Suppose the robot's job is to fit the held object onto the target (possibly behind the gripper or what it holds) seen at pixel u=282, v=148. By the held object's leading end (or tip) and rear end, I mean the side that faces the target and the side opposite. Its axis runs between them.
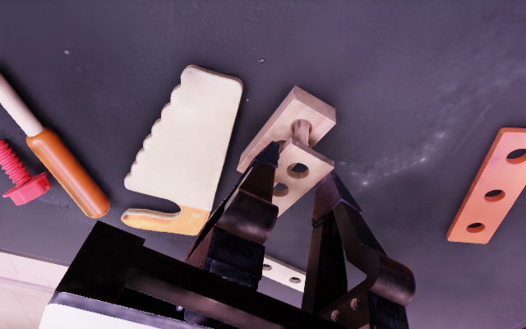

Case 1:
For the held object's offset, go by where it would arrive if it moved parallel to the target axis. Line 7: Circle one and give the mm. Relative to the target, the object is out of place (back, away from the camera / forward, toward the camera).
Back, away from the camera, 9.1 mm
